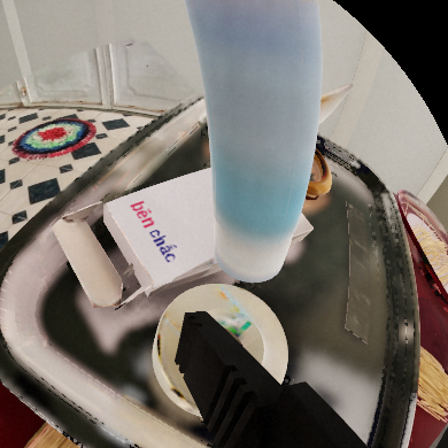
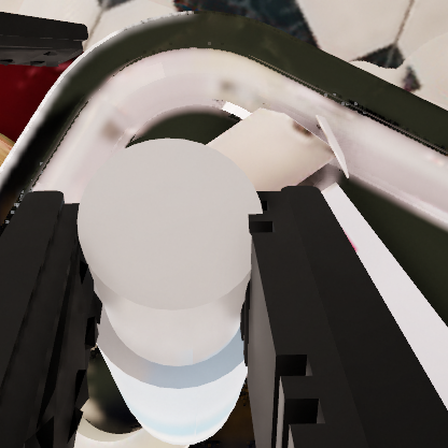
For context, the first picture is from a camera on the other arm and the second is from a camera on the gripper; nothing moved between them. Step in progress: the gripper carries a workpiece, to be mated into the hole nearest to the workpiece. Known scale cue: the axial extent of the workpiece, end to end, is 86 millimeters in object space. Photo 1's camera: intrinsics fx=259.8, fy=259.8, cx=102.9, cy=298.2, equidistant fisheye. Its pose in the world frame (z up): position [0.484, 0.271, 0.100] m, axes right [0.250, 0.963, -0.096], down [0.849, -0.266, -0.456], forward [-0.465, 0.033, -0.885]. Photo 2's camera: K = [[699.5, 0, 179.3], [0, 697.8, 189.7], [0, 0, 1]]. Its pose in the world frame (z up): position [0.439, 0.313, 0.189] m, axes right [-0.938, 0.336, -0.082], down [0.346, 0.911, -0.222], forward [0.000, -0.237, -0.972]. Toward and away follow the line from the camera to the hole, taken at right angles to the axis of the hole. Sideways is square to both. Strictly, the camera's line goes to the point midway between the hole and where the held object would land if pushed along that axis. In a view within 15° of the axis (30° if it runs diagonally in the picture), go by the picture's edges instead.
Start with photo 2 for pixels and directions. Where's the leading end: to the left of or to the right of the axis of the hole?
Right
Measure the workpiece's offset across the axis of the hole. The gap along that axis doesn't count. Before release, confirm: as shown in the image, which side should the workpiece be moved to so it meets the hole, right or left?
Left
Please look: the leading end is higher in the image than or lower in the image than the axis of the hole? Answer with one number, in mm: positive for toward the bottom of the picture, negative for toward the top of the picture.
0.6
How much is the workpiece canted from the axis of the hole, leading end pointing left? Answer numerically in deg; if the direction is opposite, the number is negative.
4
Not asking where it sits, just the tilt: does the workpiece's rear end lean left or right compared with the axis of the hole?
Right
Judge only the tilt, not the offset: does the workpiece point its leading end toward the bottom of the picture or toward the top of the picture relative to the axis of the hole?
Down
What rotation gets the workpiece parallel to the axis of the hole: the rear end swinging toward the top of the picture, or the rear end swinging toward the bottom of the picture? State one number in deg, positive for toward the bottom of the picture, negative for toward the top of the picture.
13
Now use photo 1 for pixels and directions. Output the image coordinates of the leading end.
(249, 251)
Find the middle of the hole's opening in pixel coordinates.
(227, 344)
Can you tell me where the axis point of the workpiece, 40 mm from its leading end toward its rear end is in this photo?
(262, 112)
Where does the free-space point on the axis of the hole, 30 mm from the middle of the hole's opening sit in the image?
(269, 305)
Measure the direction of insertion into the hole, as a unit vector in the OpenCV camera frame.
[0.10, 0.46, 0.88]
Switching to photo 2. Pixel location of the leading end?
(181, 389)
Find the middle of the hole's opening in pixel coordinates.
(109, 380)
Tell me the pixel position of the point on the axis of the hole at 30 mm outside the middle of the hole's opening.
(81, 386)
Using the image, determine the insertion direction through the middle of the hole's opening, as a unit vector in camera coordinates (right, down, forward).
[0.08, 0.22, 0.97]
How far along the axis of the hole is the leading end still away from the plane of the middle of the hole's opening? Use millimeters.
25.2 mm
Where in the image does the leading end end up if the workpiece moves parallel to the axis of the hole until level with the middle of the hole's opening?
(189, 383)
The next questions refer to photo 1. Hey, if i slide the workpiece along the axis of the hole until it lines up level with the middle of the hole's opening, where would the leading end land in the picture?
(224, 294)
